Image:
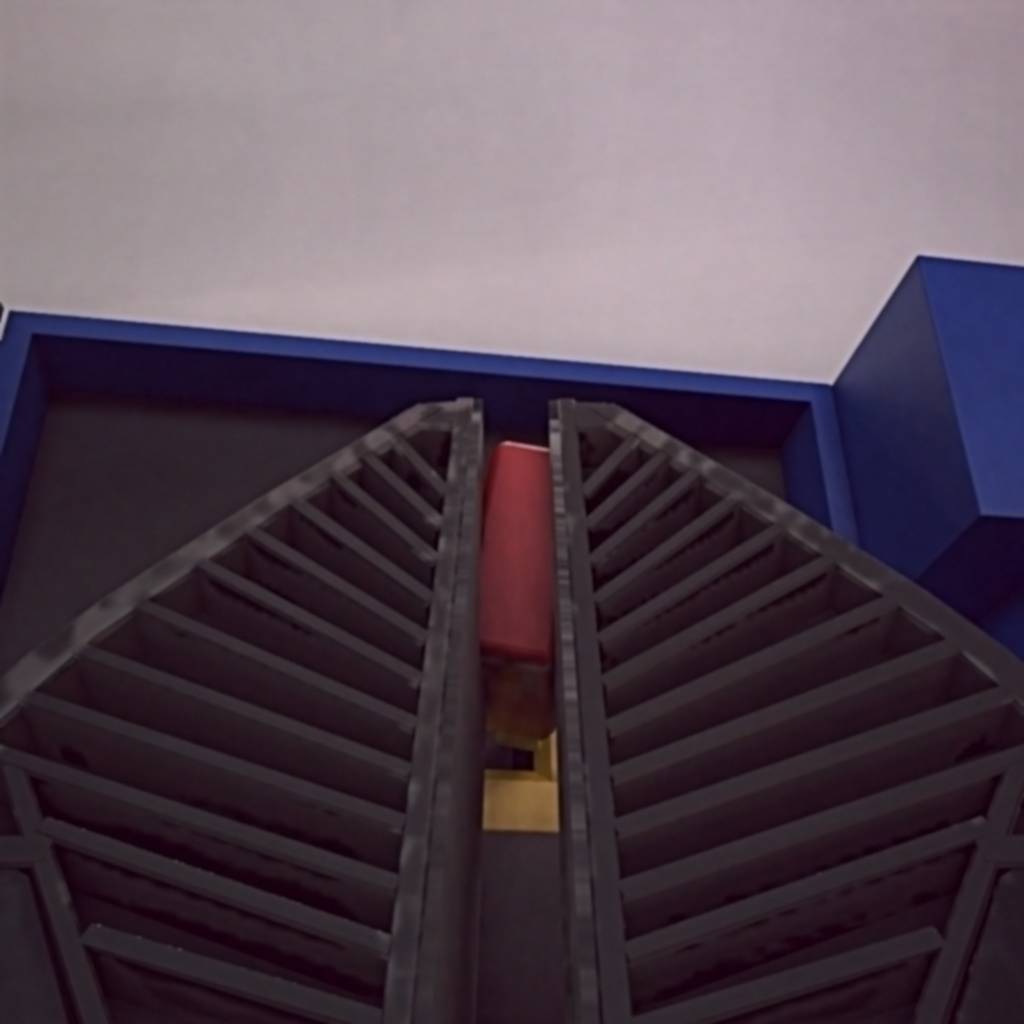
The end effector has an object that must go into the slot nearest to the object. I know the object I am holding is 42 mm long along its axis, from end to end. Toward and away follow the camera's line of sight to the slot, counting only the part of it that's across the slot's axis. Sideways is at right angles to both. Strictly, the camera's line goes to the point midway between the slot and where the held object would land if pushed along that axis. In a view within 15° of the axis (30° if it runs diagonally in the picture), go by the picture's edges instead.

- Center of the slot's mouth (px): [508, 705]
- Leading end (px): [528, 693]
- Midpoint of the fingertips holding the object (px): [519, 545]
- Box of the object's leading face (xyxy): [496, 636, 559, 752]
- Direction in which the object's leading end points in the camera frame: [0.02, 0.39, 0.92]
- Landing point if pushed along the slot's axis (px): [524, 703]
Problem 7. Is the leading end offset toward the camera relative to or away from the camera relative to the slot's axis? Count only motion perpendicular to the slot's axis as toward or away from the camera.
Away
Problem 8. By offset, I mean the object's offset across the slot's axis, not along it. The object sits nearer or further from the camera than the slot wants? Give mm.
Further, 1.0 mm.
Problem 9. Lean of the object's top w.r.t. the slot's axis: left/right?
Left
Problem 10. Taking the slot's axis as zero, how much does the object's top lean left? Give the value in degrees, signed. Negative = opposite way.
6.2
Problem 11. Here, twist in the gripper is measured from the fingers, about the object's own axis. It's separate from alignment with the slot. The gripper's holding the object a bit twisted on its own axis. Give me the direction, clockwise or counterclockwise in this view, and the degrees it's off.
Clockwise, 11.3°
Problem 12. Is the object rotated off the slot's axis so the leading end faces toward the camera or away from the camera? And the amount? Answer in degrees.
Away, 10.9°
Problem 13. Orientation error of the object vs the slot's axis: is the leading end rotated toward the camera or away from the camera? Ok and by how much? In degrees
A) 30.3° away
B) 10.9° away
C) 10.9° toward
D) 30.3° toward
B
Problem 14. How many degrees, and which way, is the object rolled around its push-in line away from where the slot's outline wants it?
10.9° clockwise.
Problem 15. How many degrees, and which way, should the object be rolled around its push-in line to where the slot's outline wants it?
10.9° counterclockwise.
